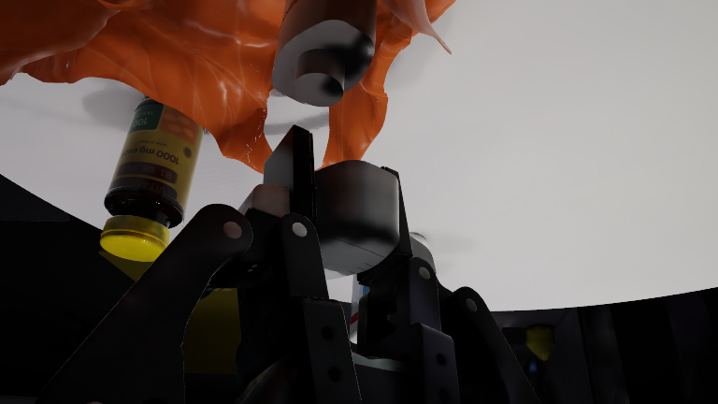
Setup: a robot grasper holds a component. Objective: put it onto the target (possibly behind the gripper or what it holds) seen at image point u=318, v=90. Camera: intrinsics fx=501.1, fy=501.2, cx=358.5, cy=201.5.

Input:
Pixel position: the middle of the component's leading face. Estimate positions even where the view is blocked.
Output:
(337, 197)

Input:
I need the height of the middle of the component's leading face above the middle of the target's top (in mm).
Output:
39

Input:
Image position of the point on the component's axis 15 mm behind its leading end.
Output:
(334, 238)

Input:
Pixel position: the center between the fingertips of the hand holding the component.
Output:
(333, 166)

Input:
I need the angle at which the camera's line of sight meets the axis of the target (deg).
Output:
49

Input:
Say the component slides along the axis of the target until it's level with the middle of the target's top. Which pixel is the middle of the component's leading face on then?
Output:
(344, 105)

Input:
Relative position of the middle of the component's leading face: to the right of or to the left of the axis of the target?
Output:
Right

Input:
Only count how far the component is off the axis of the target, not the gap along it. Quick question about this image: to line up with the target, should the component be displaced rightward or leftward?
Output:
It should be displaced leftward.

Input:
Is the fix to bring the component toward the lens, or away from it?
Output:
Toward the lens, 6 mm.

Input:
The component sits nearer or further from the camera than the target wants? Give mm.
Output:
Further, 6 mm.

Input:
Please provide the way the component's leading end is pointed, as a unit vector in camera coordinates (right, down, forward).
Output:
[0.03, -0.86, 0.52]
